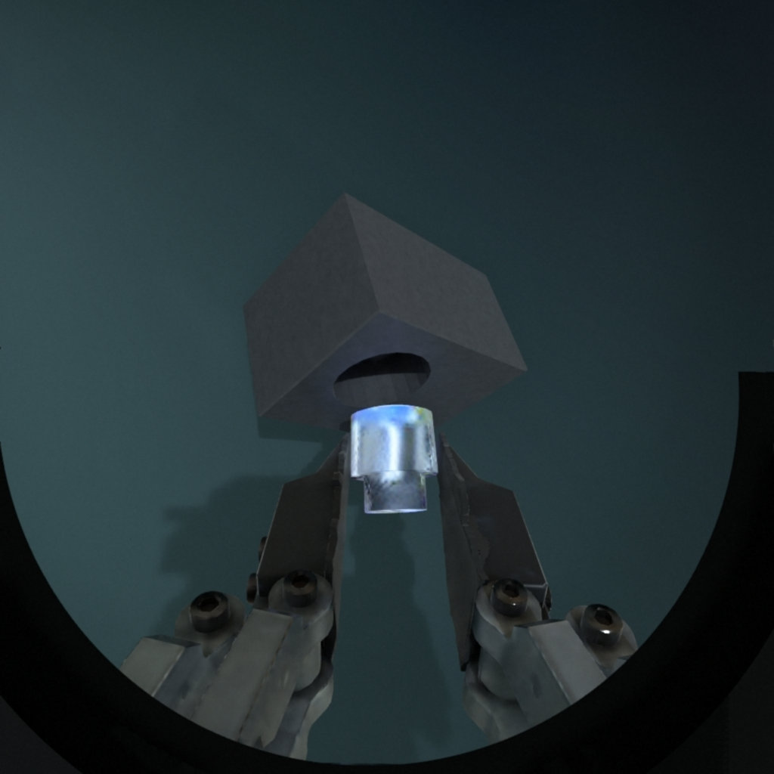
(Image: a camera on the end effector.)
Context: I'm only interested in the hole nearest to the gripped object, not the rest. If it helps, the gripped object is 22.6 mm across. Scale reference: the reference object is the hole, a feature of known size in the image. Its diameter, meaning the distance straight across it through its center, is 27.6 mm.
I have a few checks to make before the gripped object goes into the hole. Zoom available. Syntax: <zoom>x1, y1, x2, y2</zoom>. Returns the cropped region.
<zoom>220, 330, 490, 600</zoom>
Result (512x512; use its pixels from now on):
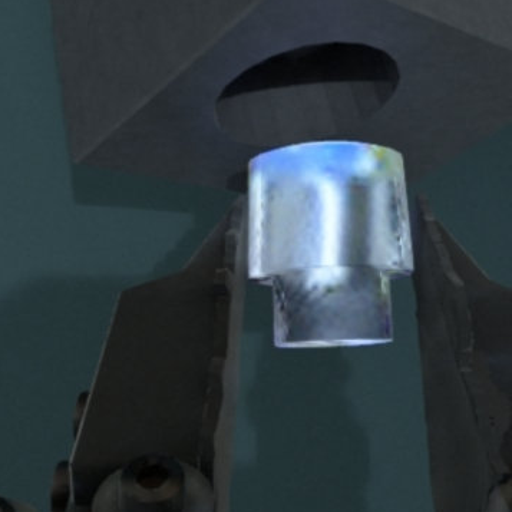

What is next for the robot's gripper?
Tilt the gripped object's rear end 12 degrees to the right and 12 degrees nearer to the camera, pivoting on its leading end. Shift the gripped object 2.2 mm nearer to the camera. Then slide it straight in.
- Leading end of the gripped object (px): (325, 155)
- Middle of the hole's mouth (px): (307, 98)
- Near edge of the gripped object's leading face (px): (315, 136)
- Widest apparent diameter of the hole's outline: 191 px
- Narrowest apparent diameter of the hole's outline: 94 px
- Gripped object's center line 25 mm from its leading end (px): (333, 335)
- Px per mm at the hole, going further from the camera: 3.4
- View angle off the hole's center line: 61 degrees
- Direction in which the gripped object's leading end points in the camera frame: [-0.05, -0.96, 0.28]
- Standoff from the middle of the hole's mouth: 8.6 mm
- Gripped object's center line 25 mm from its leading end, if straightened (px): (371, 322)
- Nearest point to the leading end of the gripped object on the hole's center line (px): (321, 149)
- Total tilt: 17 degrees
